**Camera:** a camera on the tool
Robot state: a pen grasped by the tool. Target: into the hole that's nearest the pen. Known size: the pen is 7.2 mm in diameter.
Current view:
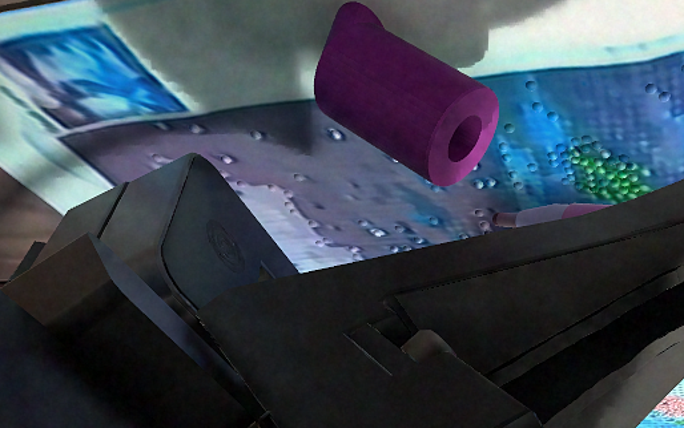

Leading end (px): (495, 218)
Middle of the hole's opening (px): (465, 138)
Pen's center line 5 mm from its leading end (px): (517, 220)
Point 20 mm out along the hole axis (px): (553, 192)
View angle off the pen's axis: 50°
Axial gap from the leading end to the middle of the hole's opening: 13 mm
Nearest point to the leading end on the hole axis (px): (520, 171)
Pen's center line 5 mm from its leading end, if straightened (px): (517, 232)
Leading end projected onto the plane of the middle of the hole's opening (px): (442, 185)
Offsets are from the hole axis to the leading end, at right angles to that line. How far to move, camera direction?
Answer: 2 mm toward the camera.
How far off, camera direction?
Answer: 2 mm too far from the camera.
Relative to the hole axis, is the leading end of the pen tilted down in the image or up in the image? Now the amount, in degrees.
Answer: Down, 22°
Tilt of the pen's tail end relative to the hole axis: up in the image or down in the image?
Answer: Up
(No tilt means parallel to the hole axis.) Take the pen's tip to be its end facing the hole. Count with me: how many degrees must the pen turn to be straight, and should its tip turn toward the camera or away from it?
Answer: 21 degrees, toward the camera.
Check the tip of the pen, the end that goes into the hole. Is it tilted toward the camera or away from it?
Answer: Away from it
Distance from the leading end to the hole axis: 10 mm
